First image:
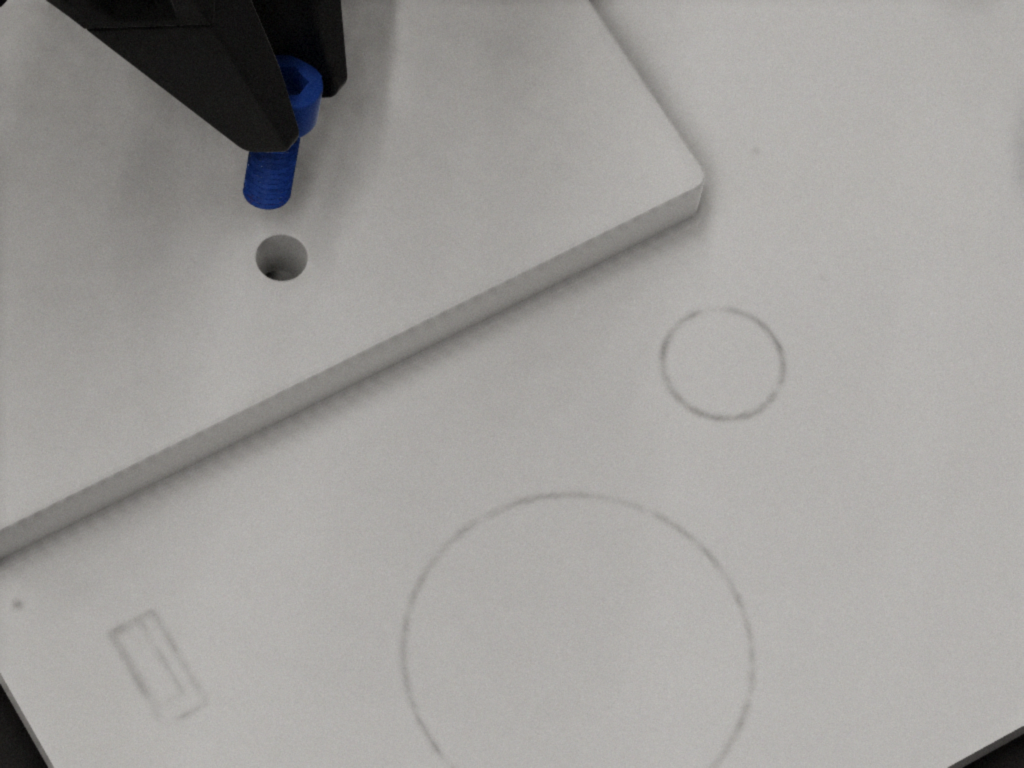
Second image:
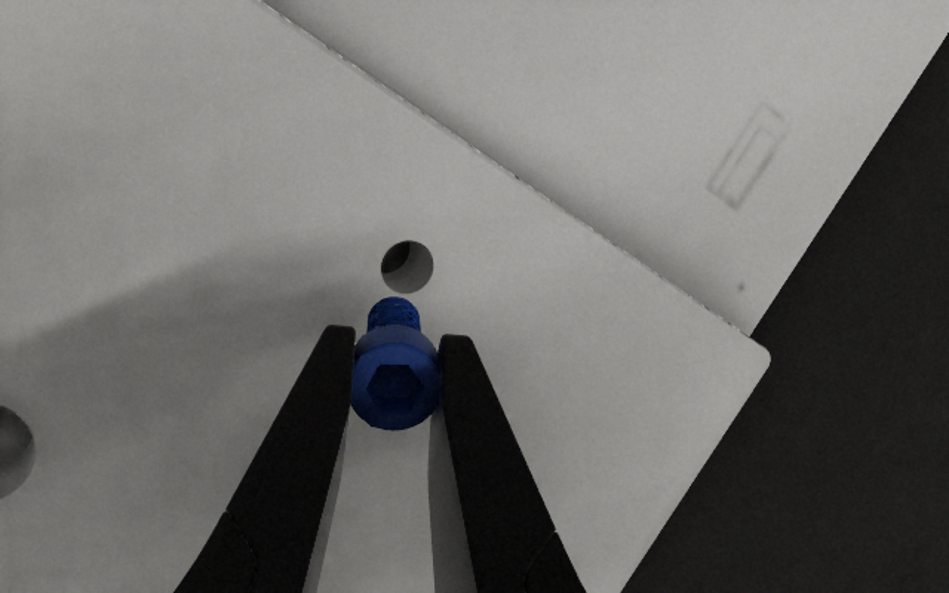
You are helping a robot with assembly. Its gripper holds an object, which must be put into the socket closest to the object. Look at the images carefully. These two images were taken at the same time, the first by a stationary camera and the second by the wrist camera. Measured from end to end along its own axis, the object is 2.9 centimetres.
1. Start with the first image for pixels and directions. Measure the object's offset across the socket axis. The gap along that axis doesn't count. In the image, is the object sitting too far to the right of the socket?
No
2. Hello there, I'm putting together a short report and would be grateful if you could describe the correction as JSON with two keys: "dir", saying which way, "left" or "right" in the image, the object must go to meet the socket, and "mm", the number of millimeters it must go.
{"dir": "right", "mm": 3}
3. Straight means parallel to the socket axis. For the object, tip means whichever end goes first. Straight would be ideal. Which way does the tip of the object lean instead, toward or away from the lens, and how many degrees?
Toward the lens, 15°
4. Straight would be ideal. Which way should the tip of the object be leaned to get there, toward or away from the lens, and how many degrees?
Away from the lens, 15°
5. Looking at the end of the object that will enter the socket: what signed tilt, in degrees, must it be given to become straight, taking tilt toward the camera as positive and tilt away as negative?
-15°
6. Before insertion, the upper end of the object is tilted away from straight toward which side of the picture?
Right
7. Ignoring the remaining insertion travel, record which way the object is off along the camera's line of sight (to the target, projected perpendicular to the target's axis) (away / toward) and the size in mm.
Away, 7 mm
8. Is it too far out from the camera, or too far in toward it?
Too far out from the camera, 7 mm.
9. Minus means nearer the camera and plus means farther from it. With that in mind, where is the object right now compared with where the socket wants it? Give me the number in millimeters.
+7 mm
